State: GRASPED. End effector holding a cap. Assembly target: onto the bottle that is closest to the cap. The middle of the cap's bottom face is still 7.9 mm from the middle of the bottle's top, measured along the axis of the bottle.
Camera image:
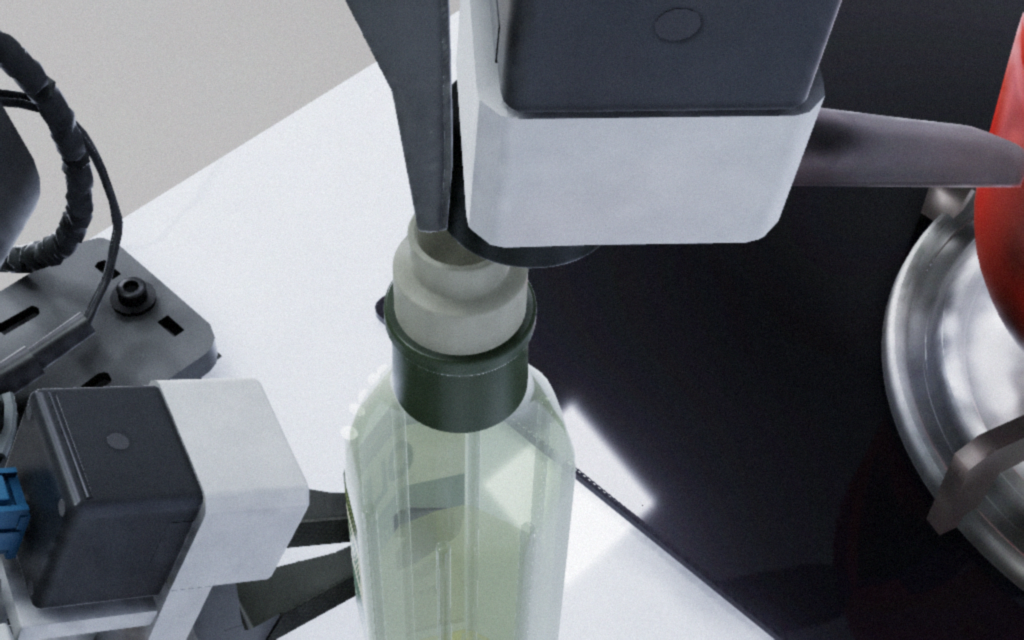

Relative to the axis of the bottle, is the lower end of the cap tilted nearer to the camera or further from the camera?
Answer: Nearer
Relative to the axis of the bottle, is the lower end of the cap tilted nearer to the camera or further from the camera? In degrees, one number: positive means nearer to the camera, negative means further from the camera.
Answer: 7
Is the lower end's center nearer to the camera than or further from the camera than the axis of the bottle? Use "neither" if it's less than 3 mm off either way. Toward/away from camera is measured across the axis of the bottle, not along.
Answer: neither
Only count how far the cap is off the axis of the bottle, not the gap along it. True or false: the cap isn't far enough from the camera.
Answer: True
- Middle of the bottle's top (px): x=460, y=230
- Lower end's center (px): x=528, y=211
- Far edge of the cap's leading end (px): x=529, y=157
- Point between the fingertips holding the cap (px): x=527, y=212
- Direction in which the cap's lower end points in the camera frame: [-0.04, 0.73, 0.69]
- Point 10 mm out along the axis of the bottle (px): x=461, y=190
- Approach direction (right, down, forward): [-0.04, 0.64, 0.77]
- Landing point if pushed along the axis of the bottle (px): x=526, y=242
